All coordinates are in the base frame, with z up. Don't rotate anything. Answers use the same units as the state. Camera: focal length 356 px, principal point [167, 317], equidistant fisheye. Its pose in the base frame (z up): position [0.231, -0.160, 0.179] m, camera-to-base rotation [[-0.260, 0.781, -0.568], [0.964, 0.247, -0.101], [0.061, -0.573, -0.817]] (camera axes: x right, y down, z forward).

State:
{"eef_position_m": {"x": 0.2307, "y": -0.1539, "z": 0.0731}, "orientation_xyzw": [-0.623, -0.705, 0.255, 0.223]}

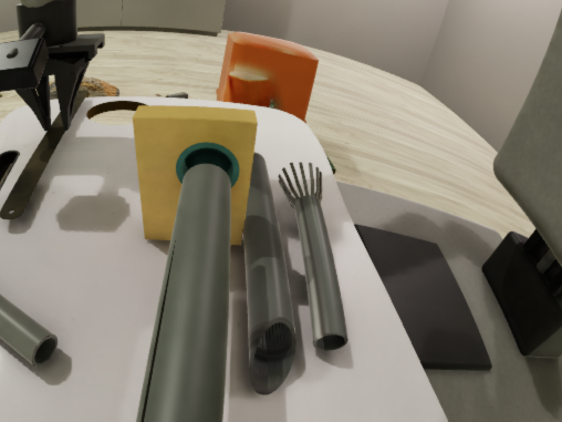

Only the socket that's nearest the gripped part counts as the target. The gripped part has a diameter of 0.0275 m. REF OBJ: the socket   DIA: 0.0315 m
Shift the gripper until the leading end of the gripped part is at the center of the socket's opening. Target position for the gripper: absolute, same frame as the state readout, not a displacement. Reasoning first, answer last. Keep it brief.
Now at {"x": 0.2307, "y": -0.1539, "z": 0.0731}
Move by {"x": -0.0186, "y": -0.0026, "z": -0.0016}
x: 0.2307 - 0.0186 = 0.2121
y: -0.1539 - 0.0026 = -0.1565
z: 0.0731 - 0.0016 = 0.0715
Answer: {"x": 0.2121, "y": -0.1565, "z": 0.0715}
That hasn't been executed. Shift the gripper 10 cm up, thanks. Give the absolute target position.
{"x": 0.2307, "y": -0.1539, "z": 0.1731}
